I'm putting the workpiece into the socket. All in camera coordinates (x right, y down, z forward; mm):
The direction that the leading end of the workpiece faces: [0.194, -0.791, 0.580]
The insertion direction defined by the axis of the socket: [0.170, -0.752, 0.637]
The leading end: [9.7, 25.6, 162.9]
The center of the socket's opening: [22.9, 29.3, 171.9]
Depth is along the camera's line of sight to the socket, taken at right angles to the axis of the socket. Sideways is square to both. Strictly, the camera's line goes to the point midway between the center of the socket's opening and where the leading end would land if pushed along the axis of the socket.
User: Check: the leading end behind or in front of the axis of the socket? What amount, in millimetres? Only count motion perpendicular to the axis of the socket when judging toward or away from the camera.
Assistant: 9.4 mm in front
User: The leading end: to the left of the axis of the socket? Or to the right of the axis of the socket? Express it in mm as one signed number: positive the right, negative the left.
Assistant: -12.4
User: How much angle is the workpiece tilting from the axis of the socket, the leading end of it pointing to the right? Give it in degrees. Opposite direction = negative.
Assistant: +1
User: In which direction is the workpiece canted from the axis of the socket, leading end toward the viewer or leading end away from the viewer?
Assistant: Toward
